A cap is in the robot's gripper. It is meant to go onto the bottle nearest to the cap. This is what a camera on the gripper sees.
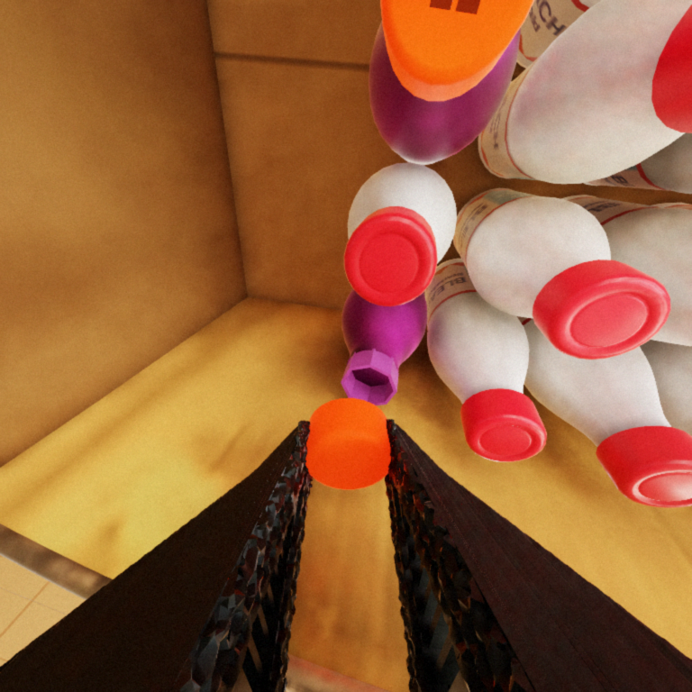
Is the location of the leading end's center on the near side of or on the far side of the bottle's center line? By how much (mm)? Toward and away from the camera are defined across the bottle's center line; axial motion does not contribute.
Far side, 2.2 mm
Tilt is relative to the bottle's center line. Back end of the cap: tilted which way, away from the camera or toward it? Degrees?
Toward the camera, 7°
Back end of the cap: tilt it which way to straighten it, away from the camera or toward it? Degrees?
Away from the camera, 7°
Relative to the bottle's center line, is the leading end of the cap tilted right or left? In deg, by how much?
Left, 12°
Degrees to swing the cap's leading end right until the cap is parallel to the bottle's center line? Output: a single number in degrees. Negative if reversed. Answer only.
12
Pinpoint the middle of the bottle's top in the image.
(368, 386)
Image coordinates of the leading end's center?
(348, 428)
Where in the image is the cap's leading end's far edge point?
(343, 455)
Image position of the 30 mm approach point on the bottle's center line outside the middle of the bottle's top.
(355, 445)
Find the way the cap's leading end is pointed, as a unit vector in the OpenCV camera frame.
[0.00, -0.49, 0.87]
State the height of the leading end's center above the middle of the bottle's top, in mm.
22.5 mm
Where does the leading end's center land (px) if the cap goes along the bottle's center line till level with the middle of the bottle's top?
(359, 388)
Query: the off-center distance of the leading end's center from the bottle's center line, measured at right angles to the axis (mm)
4.4 mm
